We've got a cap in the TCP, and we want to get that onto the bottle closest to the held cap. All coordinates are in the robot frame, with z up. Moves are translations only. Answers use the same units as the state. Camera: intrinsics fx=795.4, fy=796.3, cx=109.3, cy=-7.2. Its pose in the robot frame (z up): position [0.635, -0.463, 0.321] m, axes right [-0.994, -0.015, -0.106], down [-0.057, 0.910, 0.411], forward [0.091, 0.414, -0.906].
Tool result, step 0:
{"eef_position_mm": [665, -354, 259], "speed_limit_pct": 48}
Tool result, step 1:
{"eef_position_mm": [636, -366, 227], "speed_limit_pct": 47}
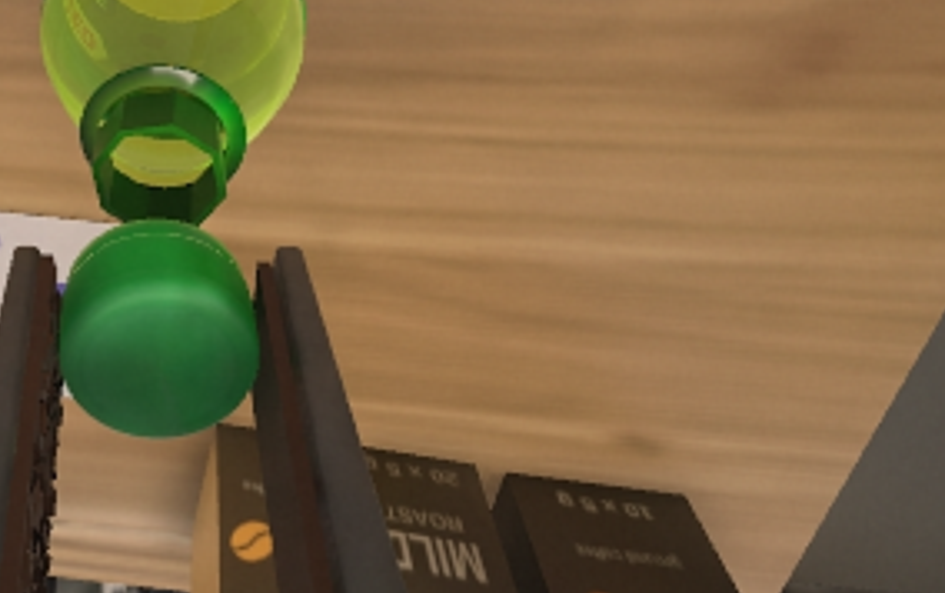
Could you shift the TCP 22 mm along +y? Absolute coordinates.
[636, -344, 227]
